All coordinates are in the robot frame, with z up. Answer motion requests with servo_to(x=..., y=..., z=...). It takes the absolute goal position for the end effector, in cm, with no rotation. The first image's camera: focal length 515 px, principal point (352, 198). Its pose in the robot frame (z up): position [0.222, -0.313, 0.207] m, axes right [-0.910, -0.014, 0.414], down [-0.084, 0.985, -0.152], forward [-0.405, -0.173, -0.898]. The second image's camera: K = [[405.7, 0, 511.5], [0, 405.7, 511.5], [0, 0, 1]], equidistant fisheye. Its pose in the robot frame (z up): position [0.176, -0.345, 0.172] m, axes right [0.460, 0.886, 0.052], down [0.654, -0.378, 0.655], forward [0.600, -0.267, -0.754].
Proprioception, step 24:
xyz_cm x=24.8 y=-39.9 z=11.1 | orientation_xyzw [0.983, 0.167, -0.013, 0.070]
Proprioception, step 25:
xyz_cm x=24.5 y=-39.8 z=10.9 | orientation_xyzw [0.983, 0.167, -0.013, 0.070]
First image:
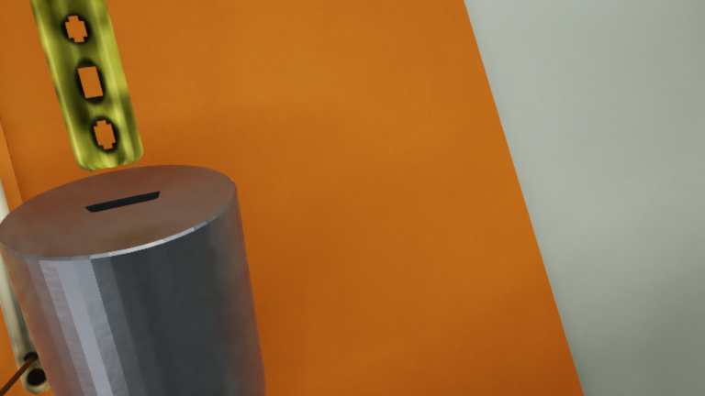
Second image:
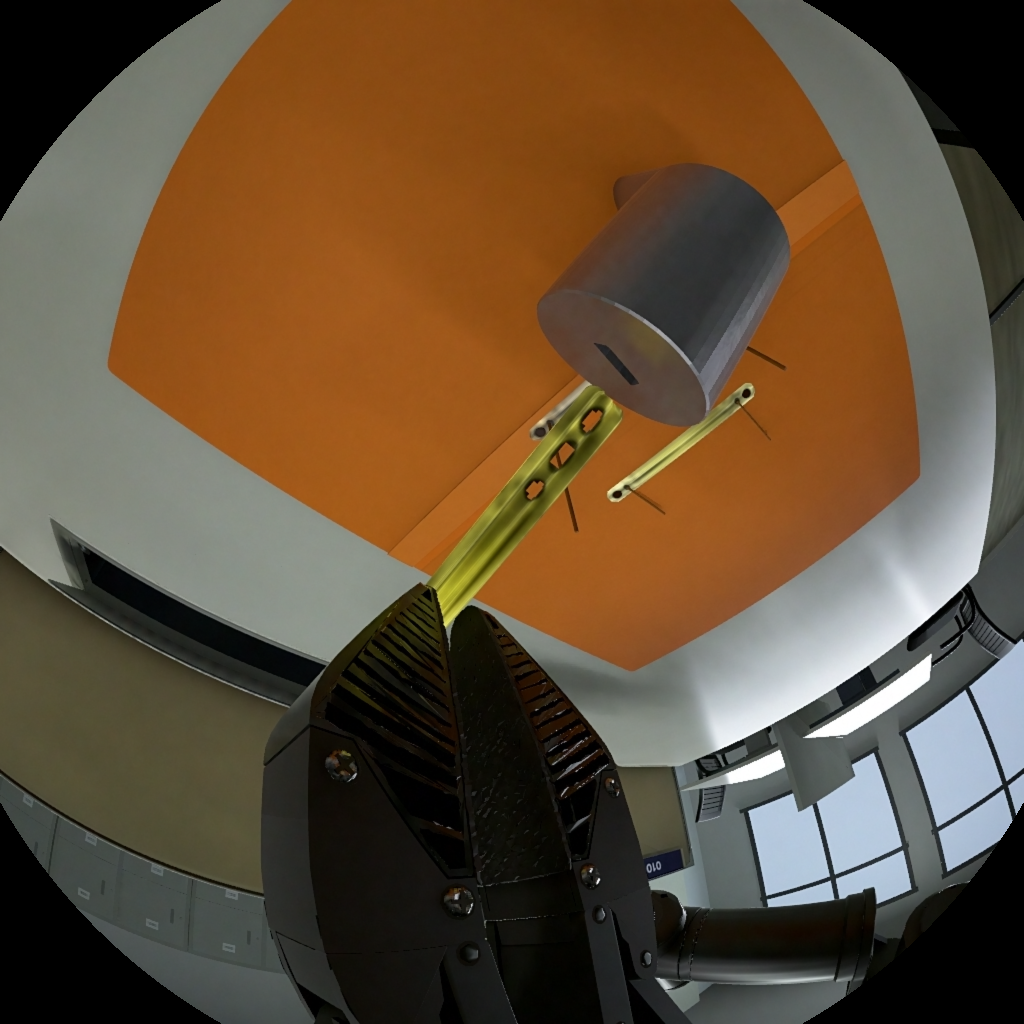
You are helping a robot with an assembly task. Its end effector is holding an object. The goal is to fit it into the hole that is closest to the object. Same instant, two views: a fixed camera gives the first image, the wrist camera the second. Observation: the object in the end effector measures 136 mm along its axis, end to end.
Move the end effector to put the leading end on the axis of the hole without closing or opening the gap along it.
servo_to(x=24.5, y=-40.1, z=10.4)
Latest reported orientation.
[0.983, 0.167, -0.013, 0.070]
